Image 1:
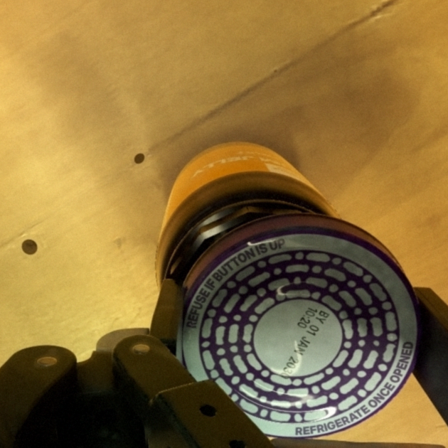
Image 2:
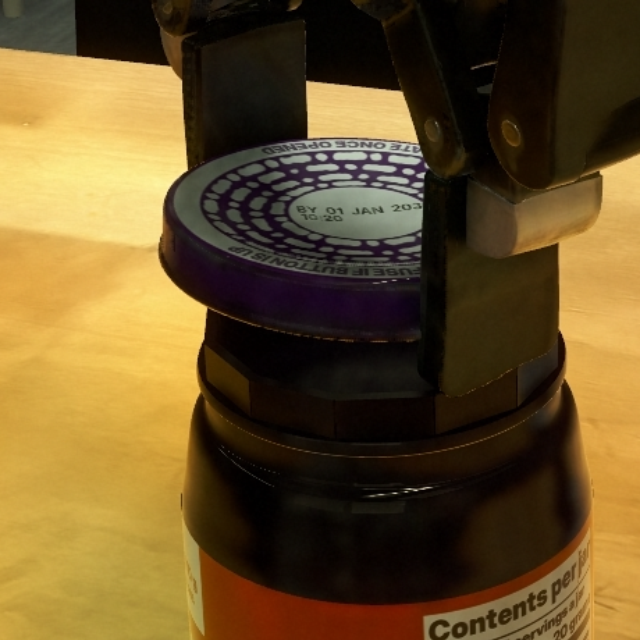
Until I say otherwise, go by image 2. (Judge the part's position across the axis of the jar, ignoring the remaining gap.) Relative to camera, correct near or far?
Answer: Near

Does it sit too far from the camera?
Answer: Yes.

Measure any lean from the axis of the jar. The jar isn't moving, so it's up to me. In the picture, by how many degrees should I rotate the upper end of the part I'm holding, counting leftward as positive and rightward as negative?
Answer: 5°

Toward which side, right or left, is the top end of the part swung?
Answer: right

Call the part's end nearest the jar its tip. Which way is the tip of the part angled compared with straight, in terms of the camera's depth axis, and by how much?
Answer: Toward the camera, 2°

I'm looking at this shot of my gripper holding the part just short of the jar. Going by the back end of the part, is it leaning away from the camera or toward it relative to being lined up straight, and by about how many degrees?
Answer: Away from the camera, 2°

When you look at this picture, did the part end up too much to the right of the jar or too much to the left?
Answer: left
